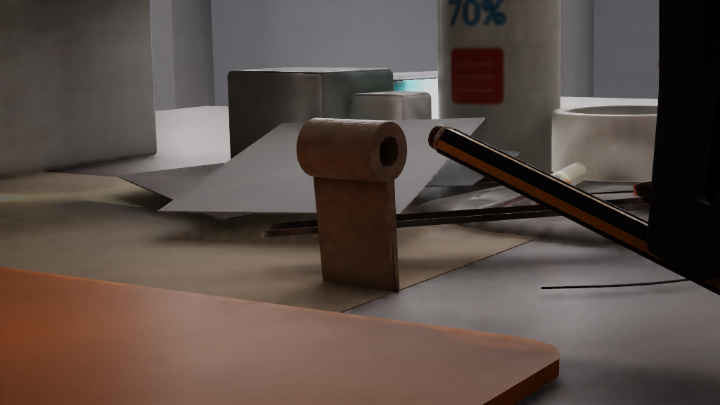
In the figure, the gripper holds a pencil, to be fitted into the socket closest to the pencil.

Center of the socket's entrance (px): [388, 151]
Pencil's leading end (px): [434, 134]
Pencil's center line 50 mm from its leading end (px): [601, 217]
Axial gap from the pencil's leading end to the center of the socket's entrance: 13.2 mm
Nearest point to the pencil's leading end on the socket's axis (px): [431, 154]
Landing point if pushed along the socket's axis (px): [391, 132]
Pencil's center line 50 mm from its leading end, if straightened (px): [621, 143]
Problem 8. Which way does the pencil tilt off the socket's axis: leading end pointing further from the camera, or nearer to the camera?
Further
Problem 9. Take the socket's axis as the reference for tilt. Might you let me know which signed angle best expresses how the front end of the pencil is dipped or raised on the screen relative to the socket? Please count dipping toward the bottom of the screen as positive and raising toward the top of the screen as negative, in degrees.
-19°
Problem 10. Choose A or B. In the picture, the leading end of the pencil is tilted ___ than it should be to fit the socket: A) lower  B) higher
B
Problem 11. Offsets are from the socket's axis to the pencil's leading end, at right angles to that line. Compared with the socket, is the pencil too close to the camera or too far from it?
Too far
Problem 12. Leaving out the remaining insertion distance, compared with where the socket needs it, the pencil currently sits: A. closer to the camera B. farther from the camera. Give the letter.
B
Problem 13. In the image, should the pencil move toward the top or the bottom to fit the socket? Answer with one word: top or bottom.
bottom
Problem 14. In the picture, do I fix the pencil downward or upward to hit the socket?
Fix it downward in the picture.
